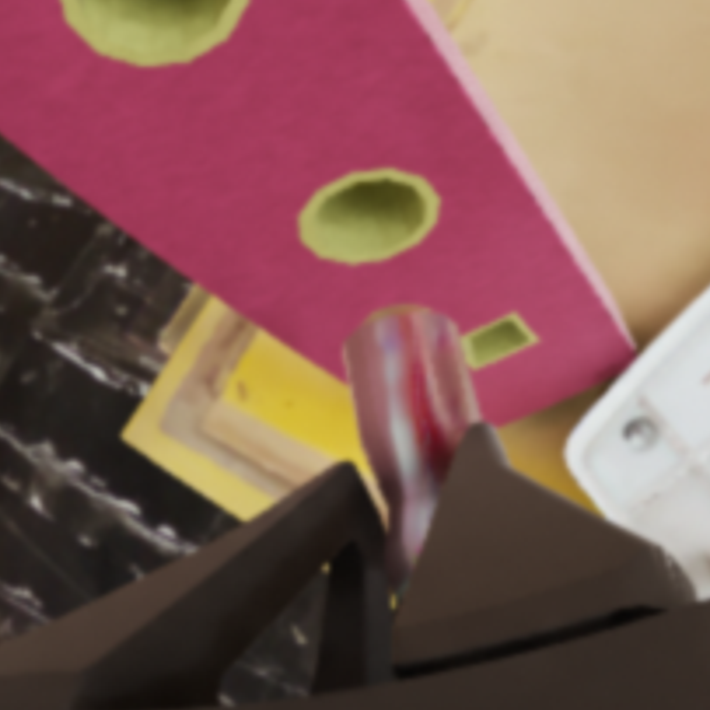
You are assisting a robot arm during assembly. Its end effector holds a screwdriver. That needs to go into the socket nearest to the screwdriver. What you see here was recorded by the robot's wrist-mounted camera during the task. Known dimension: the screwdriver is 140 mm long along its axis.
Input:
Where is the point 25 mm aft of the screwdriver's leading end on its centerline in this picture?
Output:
(424, 449)
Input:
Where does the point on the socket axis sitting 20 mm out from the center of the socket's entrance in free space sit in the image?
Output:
(388, 292)
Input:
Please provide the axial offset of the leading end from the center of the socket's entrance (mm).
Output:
35.5 mm
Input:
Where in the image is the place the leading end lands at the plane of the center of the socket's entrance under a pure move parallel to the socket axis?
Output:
(360, 178)
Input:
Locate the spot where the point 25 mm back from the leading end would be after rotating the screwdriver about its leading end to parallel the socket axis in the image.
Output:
(428, 444)
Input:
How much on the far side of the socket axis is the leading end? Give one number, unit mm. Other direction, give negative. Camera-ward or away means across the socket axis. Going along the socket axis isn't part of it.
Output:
-14.0
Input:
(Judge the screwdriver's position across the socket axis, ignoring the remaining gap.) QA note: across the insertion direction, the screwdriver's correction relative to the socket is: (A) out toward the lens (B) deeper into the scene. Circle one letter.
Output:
B
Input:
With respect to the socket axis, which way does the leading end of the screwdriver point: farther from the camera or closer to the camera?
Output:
closer
